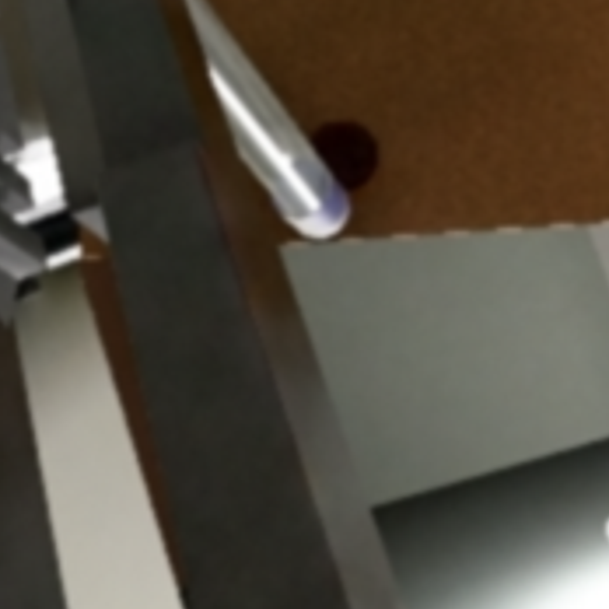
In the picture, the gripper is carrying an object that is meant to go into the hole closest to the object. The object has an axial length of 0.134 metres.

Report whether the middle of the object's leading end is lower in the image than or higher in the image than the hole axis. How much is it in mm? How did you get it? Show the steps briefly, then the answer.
Leading end at [321, 208], hole at [341, 164]
Gap along the axis ≈ 12.1 mm
Pushed straight in, it lands at [322, 203]
Its miss has a component of 39.7 px toward the bottom of the picture
Scale that way ≈ 7.37 px/mm
Offset = 39.7 / 7.37 = 5.4 mm
Answer: 5.4 mm lower

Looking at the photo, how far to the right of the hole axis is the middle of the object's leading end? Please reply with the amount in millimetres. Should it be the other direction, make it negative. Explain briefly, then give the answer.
Leading end at [321, 208], hole at [341, 164]
Gap along the axis ≈ 12.1 mm
Pushed straight in, it lands at [322, 203]
Its miss has a component of 19.3 px to the left
Scale that way ≈ 7.08 px/mm
Offset = 19.3 / 7.08 = 2.7 mm
Answer: -2.7

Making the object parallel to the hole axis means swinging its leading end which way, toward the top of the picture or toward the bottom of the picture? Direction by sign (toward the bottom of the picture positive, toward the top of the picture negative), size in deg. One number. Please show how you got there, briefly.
Leading end at [321, 208]
30 mm back along its center line: [259, 130]
If it were straight, that would be at [317, 224]
The difference has a component of 92.9 px toward the top of the picture
At about 8.96 px/mm, that's 92.9 / 8.96 = 10.4 mm
Its tail end leans asin(10.4 / 30) = 20° that way, so its leading end points toward the bottom of the picture
Answer: -20

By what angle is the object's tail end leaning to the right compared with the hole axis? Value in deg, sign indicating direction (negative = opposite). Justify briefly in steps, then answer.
Leading end at [321, 208]
30 mm back along its center line: [259, 130]
If it were straight, that would be at [317, 224]
The difference has a component of 59.0 px to the left
At about 8.62 px/mm, that's 59.0 / 8.62 = 6.8 mm
Its tail end leans asin(6.8 / 30) = 13° that way, so its leading end points to the right
Answer: -13
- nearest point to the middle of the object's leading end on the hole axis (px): [341, 167]
